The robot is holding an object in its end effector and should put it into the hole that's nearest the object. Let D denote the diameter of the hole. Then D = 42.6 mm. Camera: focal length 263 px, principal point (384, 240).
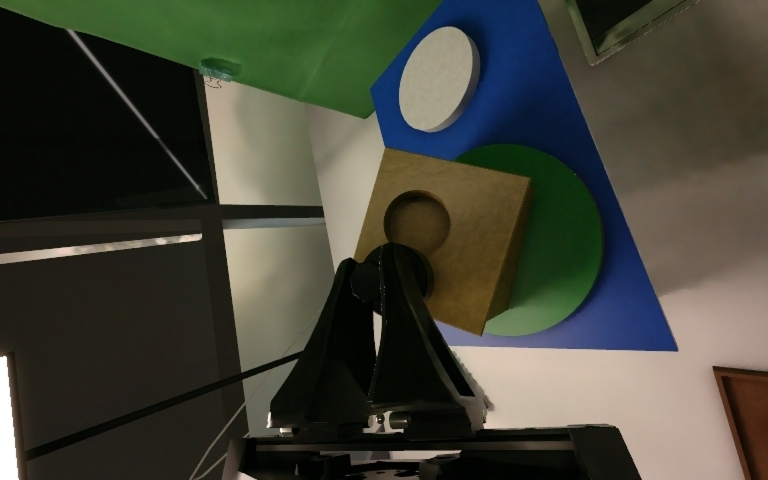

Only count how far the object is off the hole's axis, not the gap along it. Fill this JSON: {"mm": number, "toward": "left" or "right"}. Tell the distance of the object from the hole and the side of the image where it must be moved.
{"mm": 8.3, "toward": "right"}

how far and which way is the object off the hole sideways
8.3 mm left

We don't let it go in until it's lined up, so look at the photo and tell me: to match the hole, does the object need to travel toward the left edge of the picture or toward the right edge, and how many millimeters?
Toward the right edge, 8.3 mm

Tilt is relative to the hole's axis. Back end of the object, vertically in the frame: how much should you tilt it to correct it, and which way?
5.2°, down

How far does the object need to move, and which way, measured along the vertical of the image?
35.1 mm toward the top

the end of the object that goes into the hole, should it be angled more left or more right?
left

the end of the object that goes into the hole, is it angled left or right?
right

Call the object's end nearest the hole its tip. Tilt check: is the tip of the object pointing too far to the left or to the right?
right
